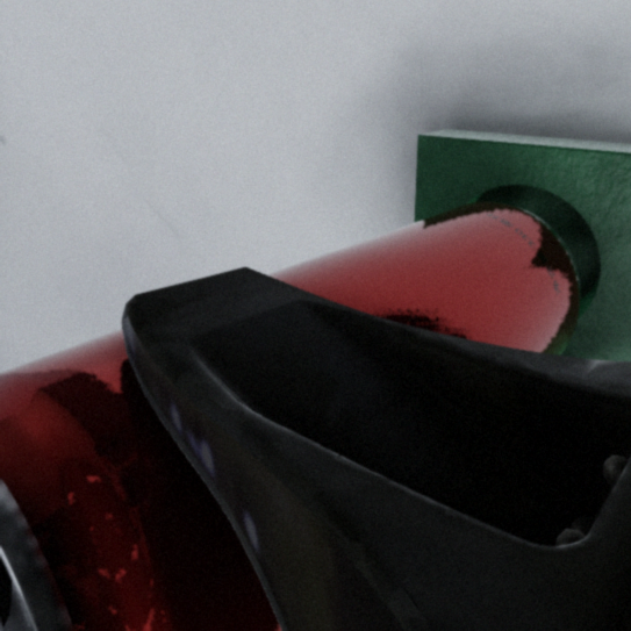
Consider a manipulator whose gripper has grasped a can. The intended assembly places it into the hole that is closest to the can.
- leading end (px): [505, 280]
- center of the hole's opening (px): [518, 262]
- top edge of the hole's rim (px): [520, 184]
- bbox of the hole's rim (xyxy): [444, 185, 599, 337]
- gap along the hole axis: 20.6 mm
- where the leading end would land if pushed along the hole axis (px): [518, 262]
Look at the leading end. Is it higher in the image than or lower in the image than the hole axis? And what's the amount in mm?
lower, 0.1 mm
